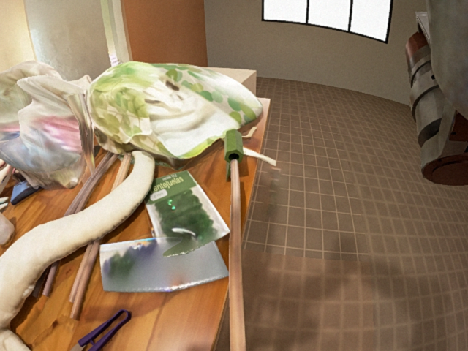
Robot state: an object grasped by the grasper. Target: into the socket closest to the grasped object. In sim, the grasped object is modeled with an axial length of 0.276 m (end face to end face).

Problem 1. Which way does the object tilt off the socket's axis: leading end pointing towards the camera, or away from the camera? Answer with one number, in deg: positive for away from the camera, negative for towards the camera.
6
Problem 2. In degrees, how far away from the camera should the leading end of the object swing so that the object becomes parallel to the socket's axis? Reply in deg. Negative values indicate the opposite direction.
-6
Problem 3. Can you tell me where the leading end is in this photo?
(234, 162)
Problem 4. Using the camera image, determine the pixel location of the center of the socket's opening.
(233, 157)
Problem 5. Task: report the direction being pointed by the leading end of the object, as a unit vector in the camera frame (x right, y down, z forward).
[-0.02, -0.59, 0.81]
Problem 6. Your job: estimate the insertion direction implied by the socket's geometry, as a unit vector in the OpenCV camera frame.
[-0.03, -0.68, 0.74]
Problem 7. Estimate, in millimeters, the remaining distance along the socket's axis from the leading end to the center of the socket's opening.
13.5 mm
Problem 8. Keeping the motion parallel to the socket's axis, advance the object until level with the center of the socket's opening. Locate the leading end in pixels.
(234, 155)
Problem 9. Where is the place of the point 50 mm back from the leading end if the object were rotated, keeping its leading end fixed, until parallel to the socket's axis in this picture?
(235, 192)
